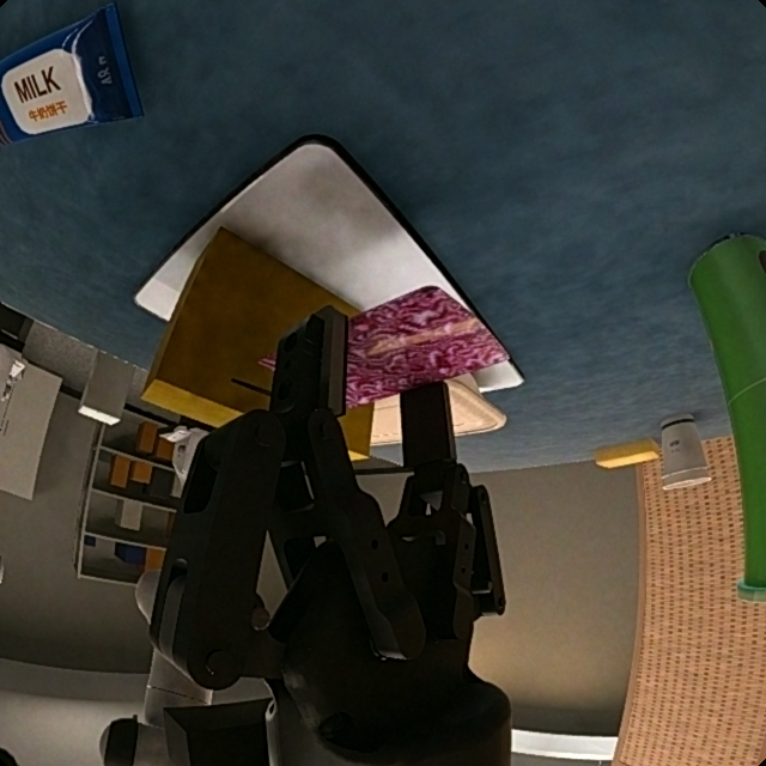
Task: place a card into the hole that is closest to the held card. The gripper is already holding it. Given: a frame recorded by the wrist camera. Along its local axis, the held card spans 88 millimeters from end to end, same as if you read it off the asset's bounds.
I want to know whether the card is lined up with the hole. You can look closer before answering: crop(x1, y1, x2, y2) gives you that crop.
crop(200, 160, 610, 570)
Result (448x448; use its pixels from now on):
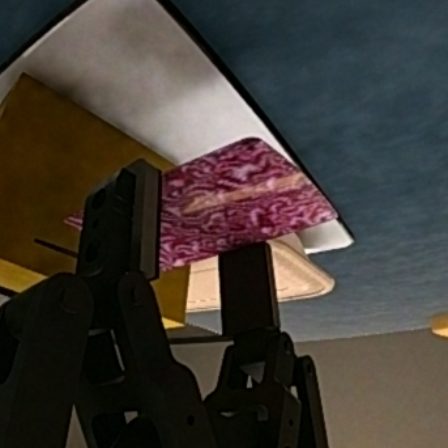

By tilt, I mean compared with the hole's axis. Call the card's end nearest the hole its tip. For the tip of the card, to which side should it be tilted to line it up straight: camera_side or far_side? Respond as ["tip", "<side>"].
["tip", "far_side"]

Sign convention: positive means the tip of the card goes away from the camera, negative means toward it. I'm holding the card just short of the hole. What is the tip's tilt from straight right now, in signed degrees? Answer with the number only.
-5

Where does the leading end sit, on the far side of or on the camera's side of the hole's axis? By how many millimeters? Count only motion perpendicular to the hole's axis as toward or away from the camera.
camera's side, 3 mm

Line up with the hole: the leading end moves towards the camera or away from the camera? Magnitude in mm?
away, 3 mm
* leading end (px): [115, 247]
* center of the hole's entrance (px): [87, 259]
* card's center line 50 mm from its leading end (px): [207, 213]
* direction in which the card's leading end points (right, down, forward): [-0.77, 0.24, 0.59]
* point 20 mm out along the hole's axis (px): [109, 250]
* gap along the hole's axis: 29 mm
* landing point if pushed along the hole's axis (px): [82, 261]
